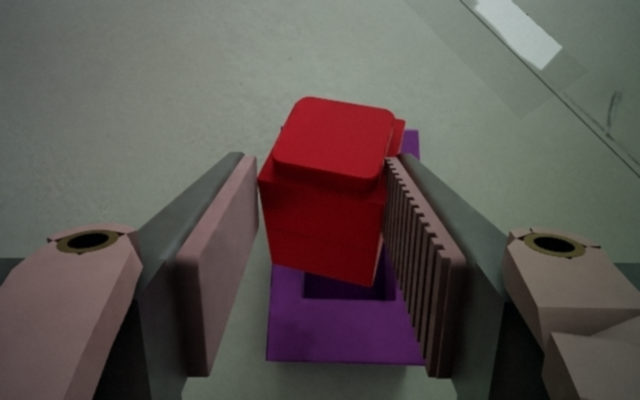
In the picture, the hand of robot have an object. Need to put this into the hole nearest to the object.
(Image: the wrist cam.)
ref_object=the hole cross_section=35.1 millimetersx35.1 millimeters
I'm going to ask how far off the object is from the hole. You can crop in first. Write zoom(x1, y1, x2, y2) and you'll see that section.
zoom(170, 100, 430, 360)
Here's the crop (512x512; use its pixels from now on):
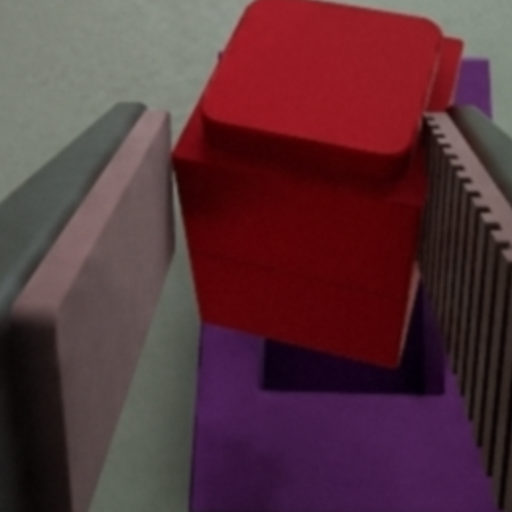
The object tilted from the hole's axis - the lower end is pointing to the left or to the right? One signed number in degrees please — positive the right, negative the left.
+1
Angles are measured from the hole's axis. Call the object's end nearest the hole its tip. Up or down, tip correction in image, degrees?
Up 20°
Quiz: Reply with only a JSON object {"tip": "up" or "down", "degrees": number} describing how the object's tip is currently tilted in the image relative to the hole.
{"tip": "down", "degrees": 20}
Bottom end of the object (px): (322, 264)
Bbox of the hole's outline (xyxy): [257, 213, 445, 395]
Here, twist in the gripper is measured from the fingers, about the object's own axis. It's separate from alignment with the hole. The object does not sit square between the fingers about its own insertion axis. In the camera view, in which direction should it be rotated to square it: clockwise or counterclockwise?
Counterclockwise
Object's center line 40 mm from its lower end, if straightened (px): (332, 175)
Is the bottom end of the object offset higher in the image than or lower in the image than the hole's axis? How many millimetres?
0 mm
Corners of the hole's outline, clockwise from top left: (264, 213), (439, 217), (445, 395), (257, 390)
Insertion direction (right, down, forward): [0.00, 0.34, 0.94]
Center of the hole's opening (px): (351, 301)
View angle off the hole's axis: 14°
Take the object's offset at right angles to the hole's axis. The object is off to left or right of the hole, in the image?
Left
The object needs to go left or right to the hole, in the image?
Right
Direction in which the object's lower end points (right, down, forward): [0.01, 0.64, 0.77]
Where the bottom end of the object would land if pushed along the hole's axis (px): (318, 301)
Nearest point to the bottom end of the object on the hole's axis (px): (361, 263)
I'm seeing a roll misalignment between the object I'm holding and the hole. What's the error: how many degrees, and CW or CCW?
14° CW
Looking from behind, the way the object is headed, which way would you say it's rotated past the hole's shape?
Clockwise.
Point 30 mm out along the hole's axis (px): (362, 257)
